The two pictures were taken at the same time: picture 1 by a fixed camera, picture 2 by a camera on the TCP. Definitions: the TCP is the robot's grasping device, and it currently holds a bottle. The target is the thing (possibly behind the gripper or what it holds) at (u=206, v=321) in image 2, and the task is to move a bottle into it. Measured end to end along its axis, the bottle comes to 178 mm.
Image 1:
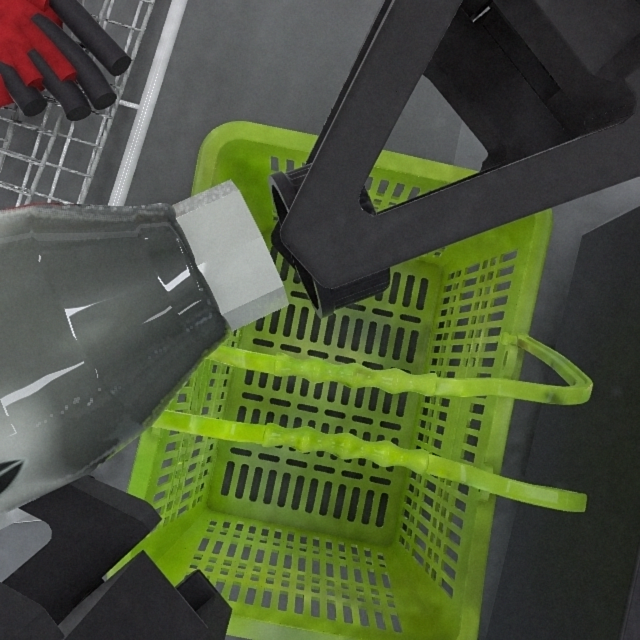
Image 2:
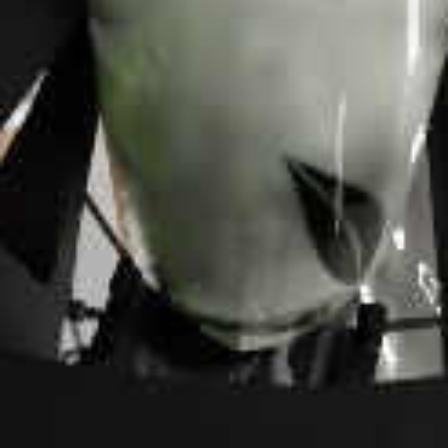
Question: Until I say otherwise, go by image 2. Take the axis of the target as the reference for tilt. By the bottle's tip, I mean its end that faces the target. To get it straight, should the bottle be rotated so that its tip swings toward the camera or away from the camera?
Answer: Toward the camera

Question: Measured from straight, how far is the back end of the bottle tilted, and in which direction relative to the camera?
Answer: 4°, toward the camera

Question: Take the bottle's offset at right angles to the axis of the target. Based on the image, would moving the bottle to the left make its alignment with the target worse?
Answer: No

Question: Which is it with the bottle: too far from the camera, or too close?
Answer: Too far from the camera, 1.0 mm.
